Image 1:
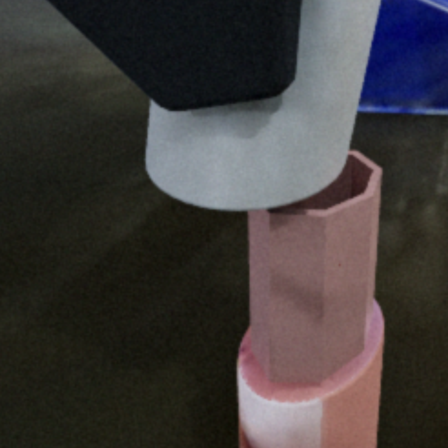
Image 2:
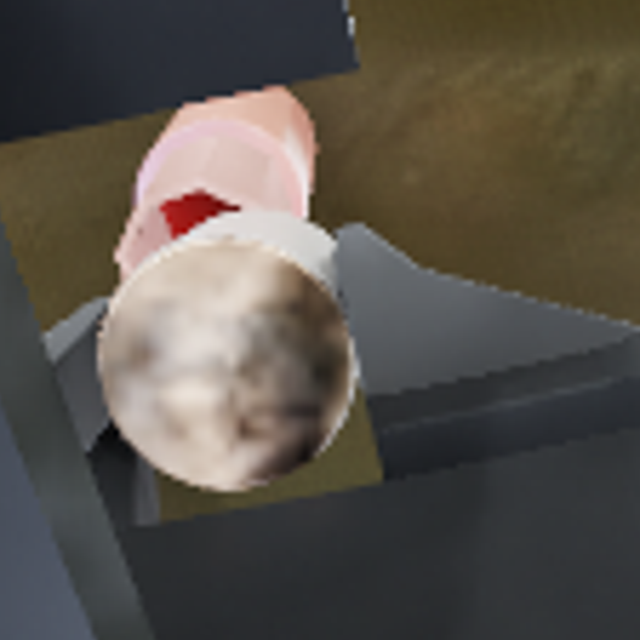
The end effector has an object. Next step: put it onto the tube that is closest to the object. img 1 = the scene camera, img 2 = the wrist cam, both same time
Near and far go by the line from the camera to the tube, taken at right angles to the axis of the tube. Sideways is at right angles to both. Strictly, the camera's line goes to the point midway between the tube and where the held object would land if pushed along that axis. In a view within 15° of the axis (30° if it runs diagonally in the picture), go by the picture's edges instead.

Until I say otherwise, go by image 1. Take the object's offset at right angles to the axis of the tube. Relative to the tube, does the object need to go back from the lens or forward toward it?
Back from the lens, 3 mm.
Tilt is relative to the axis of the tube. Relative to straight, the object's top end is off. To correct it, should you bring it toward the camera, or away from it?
away
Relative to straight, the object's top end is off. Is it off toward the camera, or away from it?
toward
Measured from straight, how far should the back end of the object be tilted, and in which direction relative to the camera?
4°, away from the camera
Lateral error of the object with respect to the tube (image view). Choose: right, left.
Left
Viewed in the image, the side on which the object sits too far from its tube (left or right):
Left
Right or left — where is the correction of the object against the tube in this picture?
Right
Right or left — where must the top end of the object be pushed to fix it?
It must be pushed to the left.
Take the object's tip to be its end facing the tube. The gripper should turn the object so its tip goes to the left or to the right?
So the tip goes to the right.
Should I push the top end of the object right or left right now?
Left
